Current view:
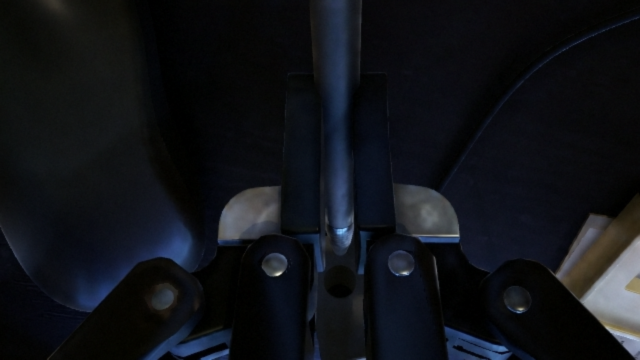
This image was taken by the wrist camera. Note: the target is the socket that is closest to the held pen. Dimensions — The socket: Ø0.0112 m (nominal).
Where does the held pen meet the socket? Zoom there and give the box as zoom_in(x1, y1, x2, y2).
zoom_in(280, 180, 410, 310)
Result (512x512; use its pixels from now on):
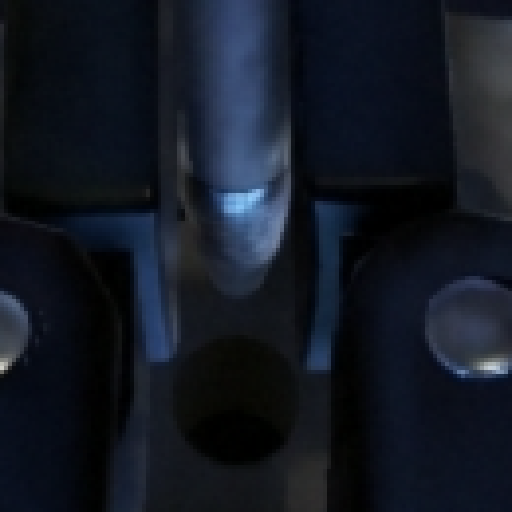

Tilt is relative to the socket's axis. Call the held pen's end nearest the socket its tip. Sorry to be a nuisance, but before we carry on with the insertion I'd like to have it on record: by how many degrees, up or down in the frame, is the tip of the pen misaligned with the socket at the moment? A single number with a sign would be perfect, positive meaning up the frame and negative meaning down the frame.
-12°

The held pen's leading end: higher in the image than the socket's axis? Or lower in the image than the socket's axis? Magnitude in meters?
0.0047 m higher

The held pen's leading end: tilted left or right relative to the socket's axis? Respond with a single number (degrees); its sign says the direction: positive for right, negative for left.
1

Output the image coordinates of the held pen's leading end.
(237, 274)

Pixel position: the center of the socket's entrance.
(236, 399)

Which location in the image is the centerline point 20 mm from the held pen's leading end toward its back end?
(234, 146)

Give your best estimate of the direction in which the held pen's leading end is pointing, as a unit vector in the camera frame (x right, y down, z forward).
[0.04, 0.55, 0.83]

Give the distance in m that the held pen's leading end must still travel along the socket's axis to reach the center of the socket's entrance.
Hard to tell from nearly end-on: probably 0.0160 to 0.0380 m. A look from the side would help.

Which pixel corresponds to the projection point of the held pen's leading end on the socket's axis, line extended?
(238, 334)

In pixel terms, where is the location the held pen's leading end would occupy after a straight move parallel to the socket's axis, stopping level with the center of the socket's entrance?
(235, 345)

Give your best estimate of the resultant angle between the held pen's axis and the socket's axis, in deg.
12
